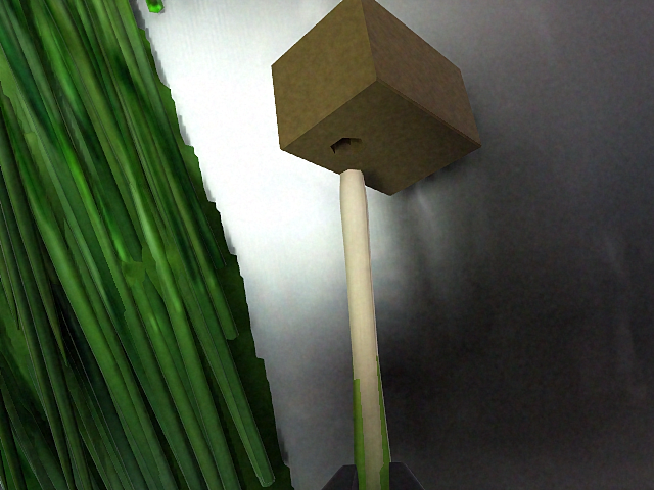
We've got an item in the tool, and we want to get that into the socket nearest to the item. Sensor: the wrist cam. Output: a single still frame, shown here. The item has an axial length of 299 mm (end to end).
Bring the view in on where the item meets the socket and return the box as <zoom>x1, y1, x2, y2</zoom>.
<zoom>260, 110, 460, 310</zoom>
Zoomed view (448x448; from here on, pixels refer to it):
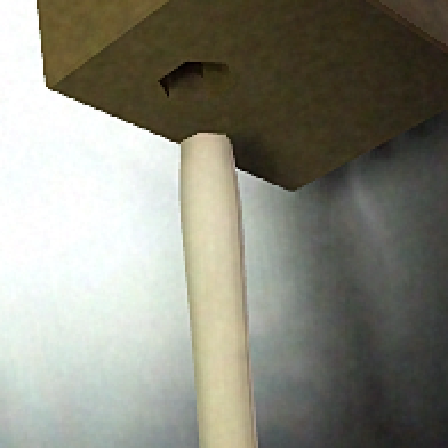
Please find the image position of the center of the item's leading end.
[205, 134]
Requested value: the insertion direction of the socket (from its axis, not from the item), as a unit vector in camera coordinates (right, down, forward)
[-0.12, -0.91, 0.39]
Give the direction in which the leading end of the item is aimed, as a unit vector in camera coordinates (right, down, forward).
[-0.05, -0.95, 0.32]
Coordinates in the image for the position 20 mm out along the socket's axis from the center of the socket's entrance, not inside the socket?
[223, 237]
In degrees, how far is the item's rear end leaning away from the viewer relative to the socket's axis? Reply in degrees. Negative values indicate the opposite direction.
3.9
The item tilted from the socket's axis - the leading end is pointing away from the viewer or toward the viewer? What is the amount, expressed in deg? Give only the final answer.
toward, 3.9 degrees
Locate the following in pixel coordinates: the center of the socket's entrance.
[197, 81]
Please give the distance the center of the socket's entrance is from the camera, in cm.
13.4 cm
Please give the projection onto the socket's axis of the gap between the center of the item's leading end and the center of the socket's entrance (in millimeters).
7.1 mm
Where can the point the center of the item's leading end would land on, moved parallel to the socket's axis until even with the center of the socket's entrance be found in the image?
[196, 81]
